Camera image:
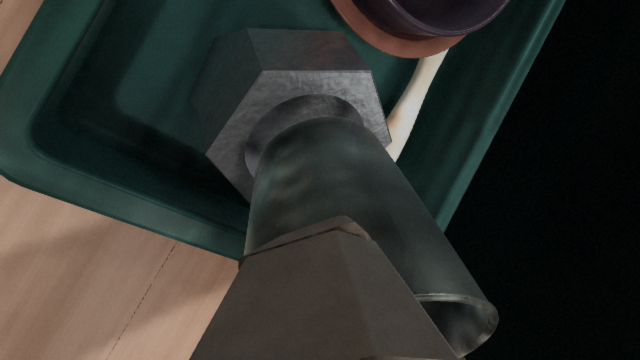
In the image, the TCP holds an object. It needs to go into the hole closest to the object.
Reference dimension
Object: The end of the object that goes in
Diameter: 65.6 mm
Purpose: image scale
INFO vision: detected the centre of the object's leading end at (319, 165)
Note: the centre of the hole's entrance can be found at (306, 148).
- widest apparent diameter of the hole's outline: 124 px
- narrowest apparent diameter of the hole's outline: 92 px
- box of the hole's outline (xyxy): [244, 93, 364, 191]
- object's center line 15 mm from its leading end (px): (325, 191)
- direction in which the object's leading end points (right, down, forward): [-0.17, -0.73, 0.66]
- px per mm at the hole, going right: 1.9
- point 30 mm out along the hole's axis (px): (323, 188)
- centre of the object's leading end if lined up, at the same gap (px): (325, 192)
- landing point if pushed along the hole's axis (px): (300, 121)

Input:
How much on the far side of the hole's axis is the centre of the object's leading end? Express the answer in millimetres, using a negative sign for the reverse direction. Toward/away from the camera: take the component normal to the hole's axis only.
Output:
-19
